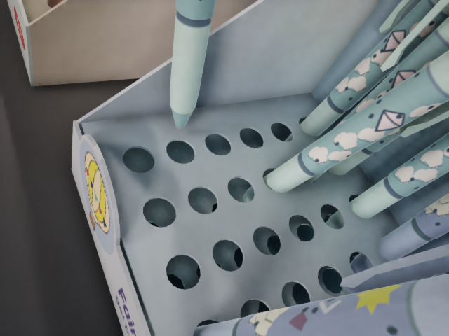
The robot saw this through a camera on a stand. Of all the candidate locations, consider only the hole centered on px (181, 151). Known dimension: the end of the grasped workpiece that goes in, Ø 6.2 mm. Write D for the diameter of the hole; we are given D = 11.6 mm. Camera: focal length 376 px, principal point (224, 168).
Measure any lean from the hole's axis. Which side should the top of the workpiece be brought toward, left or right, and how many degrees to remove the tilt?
Right, 9°
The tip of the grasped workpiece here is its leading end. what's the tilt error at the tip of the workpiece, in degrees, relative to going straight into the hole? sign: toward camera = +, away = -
-2°
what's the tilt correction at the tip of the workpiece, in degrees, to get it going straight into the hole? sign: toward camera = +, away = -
+2°
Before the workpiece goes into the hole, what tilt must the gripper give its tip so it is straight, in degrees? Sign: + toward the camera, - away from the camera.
+2°
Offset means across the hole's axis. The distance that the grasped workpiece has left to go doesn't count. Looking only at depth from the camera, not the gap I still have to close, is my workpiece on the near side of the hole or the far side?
It's on the far side.
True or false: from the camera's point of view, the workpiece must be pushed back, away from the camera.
False
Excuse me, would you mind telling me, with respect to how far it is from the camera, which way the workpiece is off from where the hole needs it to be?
Too far from the camera
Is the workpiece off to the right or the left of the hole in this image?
The left
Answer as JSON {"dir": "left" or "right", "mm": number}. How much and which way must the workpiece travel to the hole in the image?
{"dir": "right", "mm": 3.7}
